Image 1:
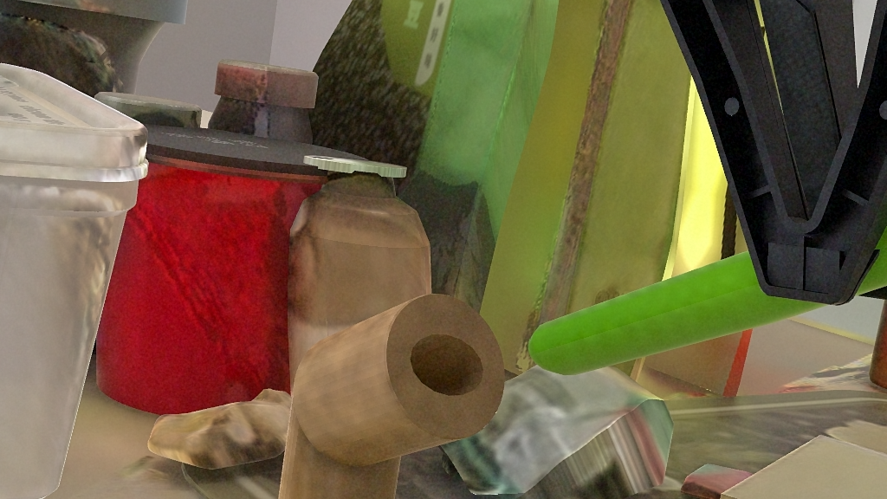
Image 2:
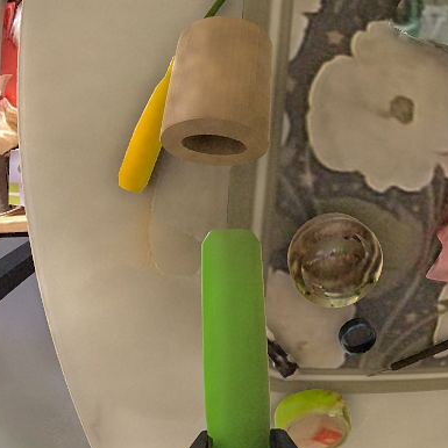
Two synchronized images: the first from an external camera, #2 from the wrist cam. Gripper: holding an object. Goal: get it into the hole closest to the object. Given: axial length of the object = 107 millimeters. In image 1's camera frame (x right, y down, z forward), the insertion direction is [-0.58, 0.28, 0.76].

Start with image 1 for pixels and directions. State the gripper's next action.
Tilt the object's tail end 5° towards the camera, pivoting on its leading end. Move the object 4.3 mm up in the image and 5.6 mm towards the camera. Then slide it straight in.
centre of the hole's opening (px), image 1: (447, 364)
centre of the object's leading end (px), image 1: (549, 352)
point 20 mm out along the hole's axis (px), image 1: (508, 342)
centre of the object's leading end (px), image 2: (231, 232)
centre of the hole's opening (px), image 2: (213, 145)
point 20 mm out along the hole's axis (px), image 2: (207, 213)
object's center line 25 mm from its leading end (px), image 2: (234, 325)
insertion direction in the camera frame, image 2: [0.06, -1.00, 0.08]
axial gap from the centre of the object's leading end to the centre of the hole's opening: 24.1 mm
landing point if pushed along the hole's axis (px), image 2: (237, 150)
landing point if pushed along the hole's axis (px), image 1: (474, 377)
